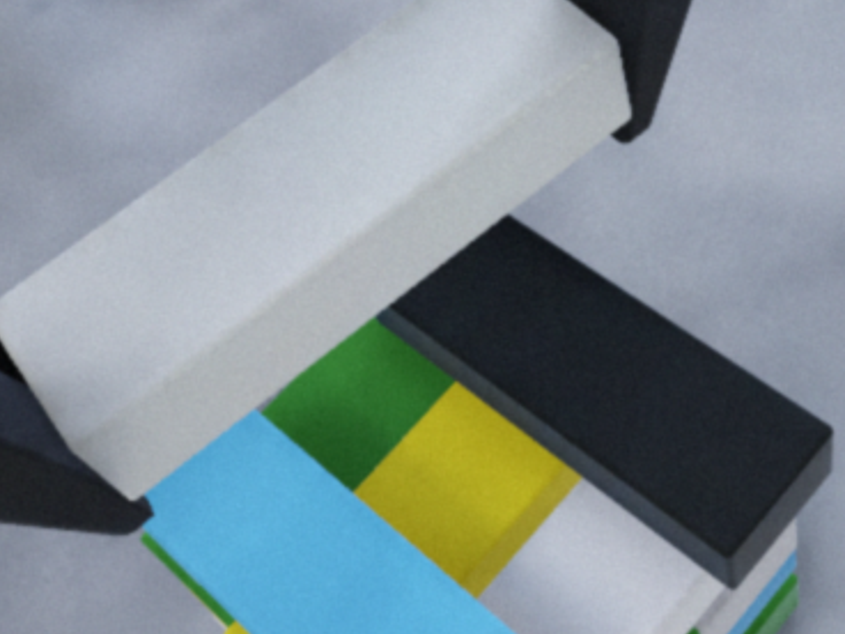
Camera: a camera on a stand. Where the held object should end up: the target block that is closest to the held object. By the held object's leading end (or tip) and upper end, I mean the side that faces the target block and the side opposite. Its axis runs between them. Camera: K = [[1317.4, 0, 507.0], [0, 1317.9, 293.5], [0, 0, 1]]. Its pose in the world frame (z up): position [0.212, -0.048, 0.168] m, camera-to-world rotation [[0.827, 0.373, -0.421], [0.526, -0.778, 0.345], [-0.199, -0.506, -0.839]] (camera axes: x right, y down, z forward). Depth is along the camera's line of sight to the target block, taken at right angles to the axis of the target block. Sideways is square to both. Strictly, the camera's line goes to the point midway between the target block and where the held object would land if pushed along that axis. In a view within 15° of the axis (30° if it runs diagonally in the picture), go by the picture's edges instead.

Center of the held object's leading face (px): [341, 244]
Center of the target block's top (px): [452, 480]
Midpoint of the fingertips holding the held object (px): [361, 281]
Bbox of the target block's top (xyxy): [341, 378, 565, 592]
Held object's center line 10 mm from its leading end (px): [301, 174]
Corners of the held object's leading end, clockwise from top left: [44, 370], [517, 20], [635, 118], [133, 506]
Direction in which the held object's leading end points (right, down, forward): [0.20, 0.51, 0.84]
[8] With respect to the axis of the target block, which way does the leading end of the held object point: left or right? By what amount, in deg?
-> 0°
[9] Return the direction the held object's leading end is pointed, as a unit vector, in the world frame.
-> [0.00, 0.00, -1.00]
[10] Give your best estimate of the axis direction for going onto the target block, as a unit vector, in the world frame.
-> [0.00, 0.00, -1.00]
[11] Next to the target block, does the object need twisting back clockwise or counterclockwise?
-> counterclockwise
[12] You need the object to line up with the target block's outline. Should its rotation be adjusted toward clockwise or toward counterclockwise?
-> It should be adjusted toward counterclockwise.
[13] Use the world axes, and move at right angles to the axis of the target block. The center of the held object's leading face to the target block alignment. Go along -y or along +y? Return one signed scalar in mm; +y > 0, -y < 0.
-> -4.3
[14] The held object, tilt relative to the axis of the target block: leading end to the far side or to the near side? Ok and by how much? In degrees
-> 0°
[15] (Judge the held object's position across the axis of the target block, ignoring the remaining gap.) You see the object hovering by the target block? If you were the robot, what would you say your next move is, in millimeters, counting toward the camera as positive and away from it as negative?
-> +5.0 mm
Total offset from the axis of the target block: 5.4 mm
